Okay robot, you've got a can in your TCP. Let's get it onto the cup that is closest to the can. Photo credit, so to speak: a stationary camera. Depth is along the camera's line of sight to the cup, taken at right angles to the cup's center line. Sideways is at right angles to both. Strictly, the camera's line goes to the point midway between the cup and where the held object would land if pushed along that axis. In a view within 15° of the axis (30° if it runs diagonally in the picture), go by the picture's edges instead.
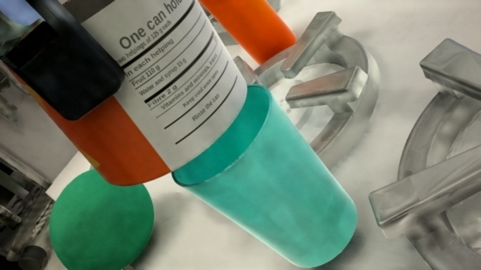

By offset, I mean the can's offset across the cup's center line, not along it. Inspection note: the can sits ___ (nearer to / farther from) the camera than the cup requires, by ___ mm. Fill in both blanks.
Farther from, 12.5 mm

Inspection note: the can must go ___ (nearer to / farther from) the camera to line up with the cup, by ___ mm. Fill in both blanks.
Nearer to, 12.5 mm

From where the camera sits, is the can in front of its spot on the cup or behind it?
behind

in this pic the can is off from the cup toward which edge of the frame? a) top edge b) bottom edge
b

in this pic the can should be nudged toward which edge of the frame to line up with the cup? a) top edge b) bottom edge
a

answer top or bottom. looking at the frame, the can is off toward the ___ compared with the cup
bottom

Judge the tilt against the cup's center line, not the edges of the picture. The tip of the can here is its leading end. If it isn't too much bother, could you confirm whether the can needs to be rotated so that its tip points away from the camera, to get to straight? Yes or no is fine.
No

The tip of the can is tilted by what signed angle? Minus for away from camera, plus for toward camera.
-1.6°

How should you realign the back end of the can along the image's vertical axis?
Tilt it down

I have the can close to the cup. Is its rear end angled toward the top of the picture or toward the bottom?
Top
